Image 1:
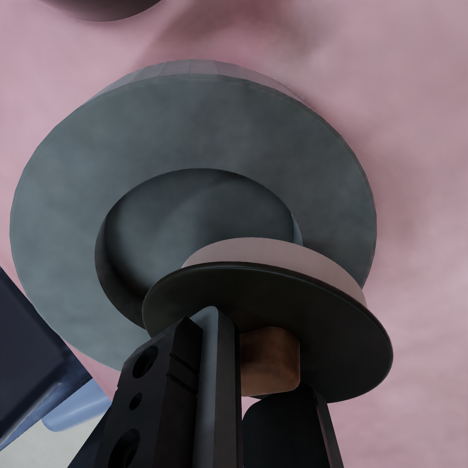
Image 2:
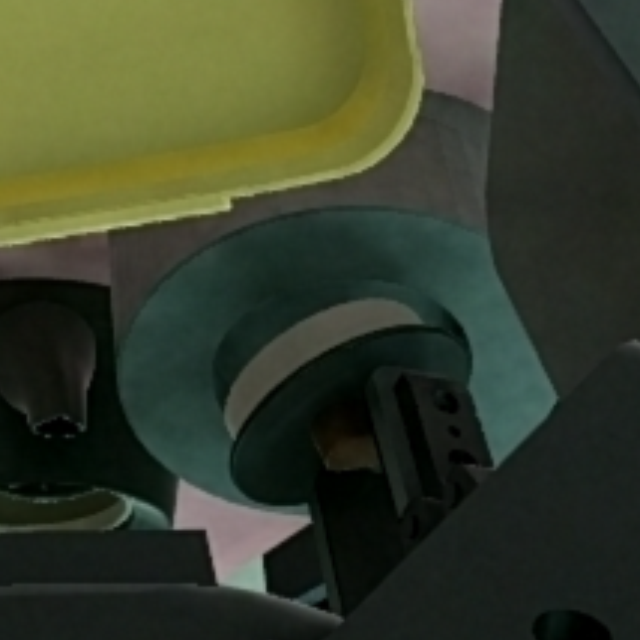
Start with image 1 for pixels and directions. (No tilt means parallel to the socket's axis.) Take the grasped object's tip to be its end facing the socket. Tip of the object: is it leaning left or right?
Right.

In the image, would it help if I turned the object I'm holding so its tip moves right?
No

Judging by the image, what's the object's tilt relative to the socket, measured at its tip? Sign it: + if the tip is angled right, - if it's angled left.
19°

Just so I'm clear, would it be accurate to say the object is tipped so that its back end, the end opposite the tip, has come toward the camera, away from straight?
No

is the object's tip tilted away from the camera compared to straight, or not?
no

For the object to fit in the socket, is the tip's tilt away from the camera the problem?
No

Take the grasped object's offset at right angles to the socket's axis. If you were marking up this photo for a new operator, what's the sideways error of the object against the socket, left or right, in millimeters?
Right, 17.1 mm

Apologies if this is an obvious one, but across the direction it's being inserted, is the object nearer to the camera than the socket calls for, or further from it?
further

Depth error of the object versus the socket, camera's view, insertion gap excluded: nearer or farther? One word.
farther

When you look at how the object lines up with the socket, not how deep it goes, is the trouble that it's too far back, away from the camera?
Yes
